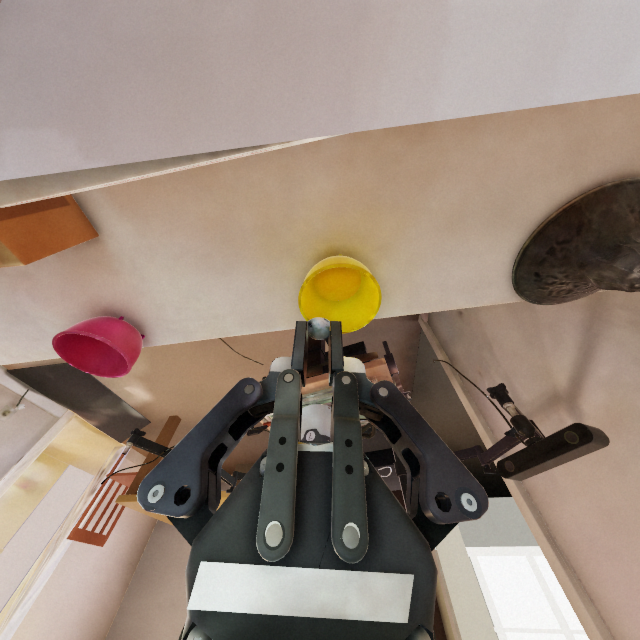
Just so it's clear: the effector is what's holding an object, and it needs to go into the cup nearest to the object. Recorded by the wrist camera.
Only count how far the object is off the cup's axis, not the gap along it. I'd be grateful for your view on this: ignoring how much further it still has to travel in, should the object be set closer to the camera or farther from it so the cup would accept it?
closer
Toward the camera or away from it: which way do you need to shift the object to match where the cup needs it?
Toward
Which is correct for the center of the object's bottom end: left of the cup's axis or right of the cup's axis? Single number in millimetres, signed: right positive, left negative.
-15
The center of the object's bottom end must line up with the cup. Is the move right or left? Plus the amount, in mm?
Right, 15 mm
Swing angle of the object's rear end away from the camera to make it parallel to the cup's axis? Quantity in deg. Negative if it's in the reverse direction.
-4
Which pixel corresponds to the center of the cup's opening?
x=339, y=303
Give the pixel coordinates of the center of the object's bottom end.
x=319, y=325
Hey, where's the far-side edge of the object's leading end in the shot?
x=319, y=334
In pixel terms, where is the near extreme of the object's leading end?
x=318, y=315
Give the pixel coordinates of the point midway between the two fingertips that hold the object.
x=319, y=330
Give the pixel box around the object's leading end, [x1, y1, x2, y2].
[306, 315, 331, 334]
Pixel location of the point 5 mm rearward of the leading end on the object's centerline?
x=319, y=330
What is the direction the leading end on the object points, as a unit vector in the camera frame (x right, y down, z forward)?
[0.02, -0.67, 0.74]
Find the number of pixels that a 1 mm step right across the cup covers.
1.4
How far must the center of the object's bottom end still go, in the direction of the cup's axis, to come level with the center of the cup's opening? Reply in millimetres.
12 mm
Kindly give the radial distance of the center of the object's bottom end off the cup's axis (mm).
18 mm
